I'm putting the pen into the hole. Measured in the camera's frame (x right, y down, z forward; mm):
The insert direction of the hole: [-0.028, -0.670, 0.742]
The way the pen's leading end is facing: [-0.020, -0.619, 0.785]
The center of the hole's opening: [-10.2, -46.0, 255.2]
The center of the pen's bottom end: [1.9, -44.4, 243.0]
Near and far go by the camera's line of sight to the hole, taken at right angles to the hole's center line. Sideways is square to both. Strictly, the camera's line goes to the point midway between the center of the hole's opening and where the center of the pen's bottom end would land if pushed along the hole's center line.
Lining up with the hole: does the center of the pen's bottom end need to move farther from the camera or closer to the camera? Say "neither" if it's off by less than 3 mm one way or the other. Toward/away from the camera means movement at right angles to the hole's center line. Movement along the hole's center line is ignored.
Farther
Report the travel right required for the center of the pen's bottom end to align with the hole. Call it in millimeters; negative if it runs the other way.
-12
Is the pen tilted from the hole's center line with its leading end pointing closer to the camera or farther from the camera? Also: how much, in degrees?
Farther, 4 degrees
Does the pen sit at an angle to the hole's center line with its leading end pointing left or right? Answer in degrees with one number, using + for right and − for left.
0
